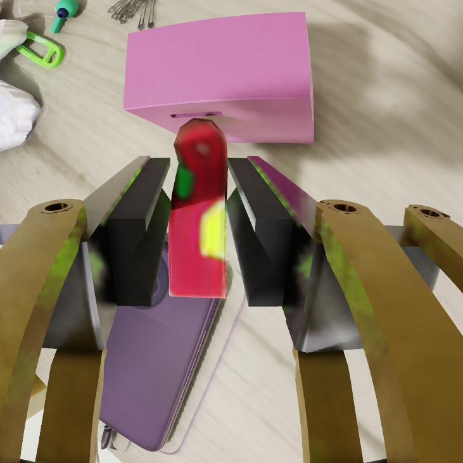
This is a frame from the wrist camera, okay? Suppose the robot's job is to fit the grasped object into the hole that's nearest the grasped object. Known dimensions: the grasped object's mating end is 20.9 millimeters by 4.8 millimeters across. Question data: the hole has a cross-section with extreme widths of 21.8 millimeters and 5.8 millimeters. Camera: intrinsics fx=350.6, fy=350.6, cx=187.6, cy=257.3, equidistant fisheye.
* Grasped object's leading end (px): (200,118)
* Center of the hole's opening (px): (195,114)
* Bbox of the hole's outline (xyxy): [170, 111, 222, 117]
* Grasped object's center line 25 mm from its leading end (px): (200,183)
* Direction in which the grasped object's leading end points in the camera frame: [0.00, -0.96, -0.27]
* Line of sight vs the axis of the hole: 75.3 degrees
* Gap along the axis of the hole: 3 mm
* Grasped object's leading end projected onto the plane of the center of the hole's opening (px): (200,111)
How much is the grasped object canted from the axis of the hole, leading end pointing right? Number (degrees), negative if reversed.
-0.9
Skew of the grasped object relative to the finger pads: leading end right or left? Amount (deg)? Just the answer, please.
0.5 degrees right
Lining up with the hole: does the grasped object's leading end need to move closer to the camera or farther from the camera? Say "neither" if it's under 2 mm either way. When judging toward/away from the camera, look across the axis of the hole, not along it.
Farther
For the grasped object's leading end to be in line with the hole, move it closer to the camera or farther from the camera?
Farther
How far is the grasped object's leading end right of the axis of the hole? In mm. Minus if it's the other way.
2
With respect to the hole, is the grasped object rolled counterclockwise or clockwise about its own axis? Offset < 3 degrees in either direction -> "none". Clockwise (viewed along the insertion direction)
Clockwise
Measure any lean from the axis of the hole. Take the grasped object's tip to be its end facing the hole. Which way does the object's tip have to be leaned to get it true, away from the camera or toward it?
Away
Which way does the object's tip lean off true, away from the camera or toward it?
Toward
